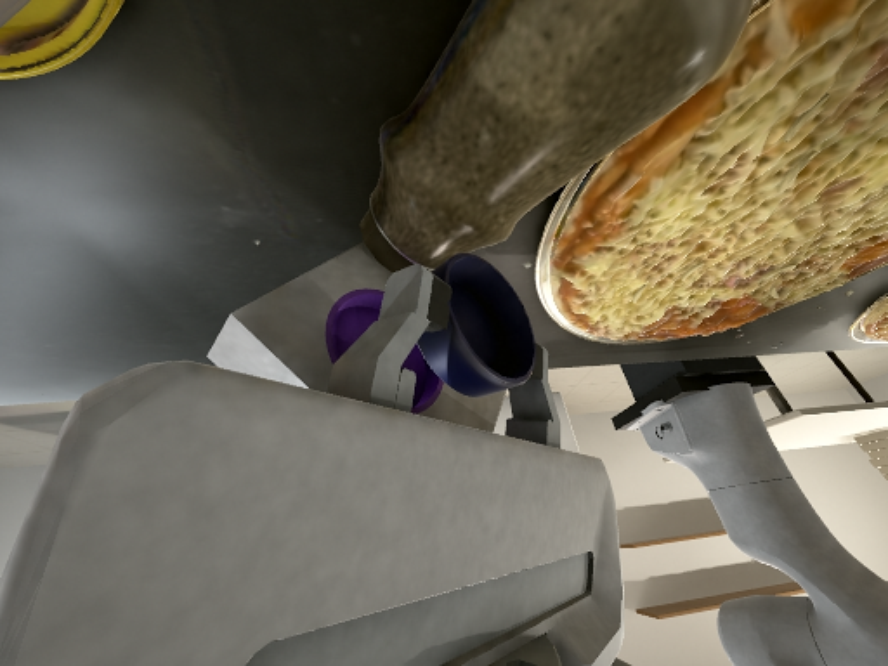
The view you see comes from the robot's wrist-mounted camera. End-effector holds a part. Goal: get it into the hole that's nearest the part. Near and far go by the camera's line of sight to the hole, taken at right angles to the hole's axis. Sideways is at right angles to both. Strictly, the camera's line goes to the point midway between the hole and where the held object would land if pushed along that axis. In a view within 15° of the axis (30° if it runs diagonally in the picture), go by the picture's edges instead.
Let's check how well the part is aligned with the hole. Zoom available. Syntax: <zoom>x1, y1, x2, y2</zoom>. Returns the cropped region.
<zoom>230, 260, 530, 560</zoom>
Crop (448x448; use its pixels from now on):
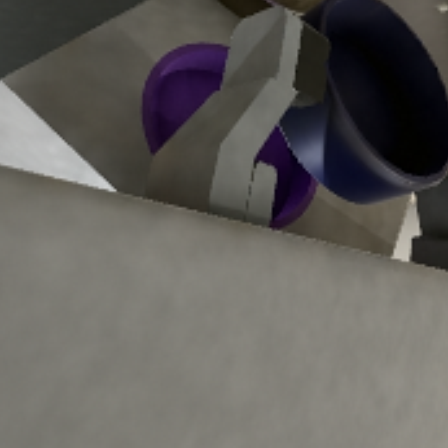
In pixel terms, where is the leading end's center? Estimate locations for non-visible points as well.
(340, 110)
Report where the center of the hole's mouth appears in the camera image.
(241, 130)
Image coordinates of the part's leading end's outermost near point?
(289, 153)
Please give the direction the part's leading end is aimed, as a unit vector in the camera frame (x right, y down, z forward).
[-0.69, 0.38, 0.61]
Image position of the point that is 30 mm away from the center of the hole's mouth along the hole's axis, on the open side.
(300, 84)
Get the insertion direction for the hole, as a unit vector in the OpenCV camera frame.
[-0.65, 0.46, 0.60]
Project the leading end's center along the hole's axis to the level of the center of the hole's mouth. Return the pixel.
(272, 157)
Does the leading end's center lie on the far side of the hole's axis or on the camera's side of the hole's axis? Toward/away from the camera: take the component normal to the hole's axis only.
far side
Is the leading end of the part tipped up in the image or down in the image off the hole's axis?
up
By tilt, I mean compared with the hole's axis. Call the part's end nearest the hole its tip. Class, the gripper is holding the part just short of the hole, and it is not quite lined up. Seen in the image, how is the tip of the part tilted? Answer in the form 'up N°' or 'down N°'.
up 5°
